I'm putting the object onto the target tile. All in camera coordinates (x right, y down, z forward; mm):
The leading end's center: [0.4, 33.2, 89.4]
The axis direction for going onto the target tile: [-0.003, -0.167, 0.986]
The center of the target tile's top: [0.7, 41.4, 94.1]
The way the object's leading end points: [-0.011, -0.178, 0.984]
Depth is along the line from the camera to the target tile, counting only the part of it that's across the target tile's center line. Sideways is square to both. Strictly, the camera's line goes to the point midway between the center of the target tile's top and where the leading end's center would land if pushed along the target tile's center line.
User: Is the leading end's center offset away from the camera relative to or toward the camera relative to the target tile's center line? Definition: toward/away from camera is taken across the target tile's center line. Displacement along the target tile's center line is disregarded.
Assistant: toward
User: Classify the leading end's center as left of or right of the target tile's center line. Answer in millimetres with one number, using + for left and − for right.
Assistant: 0.2
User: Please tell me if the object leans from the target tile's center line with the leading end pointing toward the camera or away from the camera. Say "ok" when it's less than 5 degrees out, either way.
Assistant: ok
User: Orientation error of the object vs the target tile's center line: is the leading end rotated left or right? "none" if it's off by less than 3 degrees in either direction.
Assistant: none
